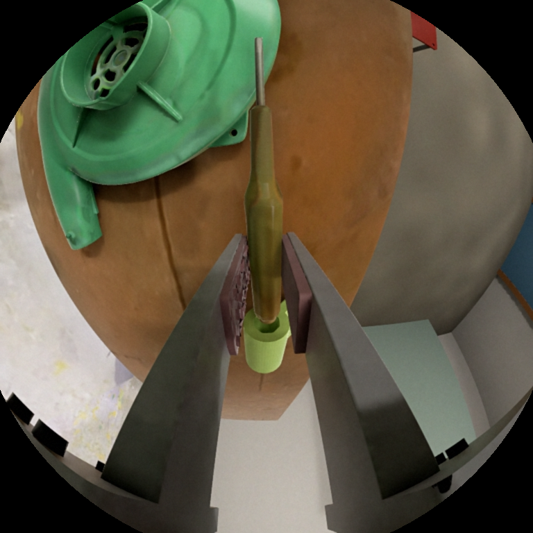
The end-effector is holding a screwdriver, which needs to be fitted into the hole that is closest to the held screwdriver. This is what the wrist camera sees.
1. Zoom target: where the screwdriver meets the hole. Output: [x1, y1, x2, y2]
[220, 220, 340, 340]
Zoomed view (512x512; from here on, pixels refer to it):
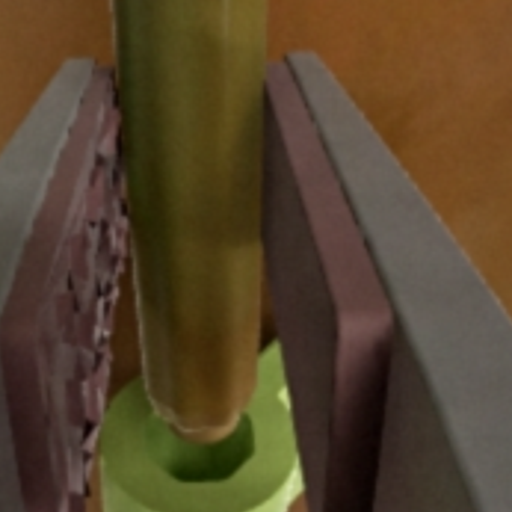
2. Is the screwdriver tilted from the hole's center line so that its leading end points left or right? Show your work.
Leading end at (202, 423)
50 mm back along its center line: (191, 88)
If it were straight, that would be at (226, 115)
The difference has a component of 37.6 px left
At about 9.93 px/mm, that's 37.6 / 9.93 = 3.8 mm
Its back end leans asin(3.8 / 50) = 4° that way, so its leading end points right
Final answer: Right
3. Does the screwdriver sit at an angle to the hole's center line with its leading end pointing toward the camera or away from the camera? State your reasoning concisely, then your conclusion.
If it were straight, the screwdriver would be seen about 37° from end-on
It's seen about 43° from end-on
Its back end leans 43 - 37 = 6° away from the camera, so its leading end points toward the camera
Final answer: Toward
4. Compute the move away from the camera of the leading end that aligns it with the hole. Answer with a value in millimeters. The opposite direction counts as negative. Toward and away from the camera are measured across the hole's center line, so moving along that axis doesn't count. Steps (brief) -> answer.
Leading end at (202, 423), hole at (199, 436)
Gap along the axis ≈ 8.1 mm
Pushed straight in, it lands at (199, 456)
Its miss has a component of 20.3 px toward the camera
Scale that way ≈ 5.56 px/mm
Offset = 20.3 / 5.56 = 3.7 mm
Final answer: 3.7
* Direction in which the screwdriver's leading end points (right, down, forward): [0.03, 0.84, 0.54]
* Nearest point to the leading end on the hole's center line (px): (201, 402)
